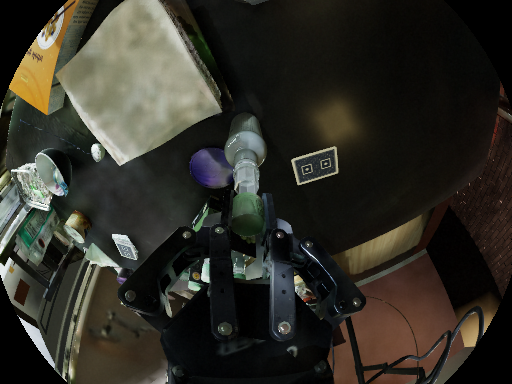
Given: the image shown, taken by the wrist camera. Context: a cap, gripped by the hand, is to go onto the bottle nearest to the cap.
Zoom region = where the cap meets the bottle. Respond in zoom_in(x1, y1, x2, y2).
zoom_in(200, 160, 300, 260)
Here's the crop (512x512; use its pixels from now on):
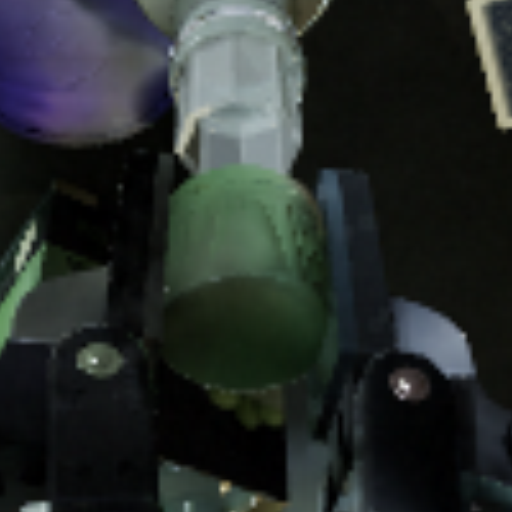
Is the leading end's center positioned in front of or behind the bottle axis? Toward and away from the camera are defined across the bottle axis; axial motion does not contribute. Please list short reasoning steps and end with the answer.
Leading end at [241, 227], bottle at [239, 146]
Gap along the axis ≈ 15.3 mm
Pushed straight on, it lands at [239, 164]
Its miss has a component of 17.9 px away from the viewer
Scale that way ≈ 4.72 px/mm
Offset = 17.9 / 4.72 = 3.8 mm
=> behind
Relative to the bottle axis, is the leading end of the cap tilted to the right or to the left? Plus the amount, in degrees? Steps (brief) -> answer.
Leading end at [241, 227]
20 mm back along its center line: [243, 324]
If it were straight, that would be at [244, 326]
The difference has a component of 1.4 px to the left
At about 7.23 px/mm, that's 1.4 / 7.23 = 0.2 mm
Its back end leans asin(0.2 / 20) = 1° that way, so its leading end points to the right
=> 1° right
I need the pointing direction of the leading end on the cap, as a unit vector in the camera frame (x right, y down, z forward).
[-0.05, -0.63, 0.78]
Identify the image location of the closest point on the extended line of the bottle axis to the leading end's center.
[241, 209]
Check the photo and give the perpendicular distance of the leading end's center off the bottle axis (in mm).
3.8
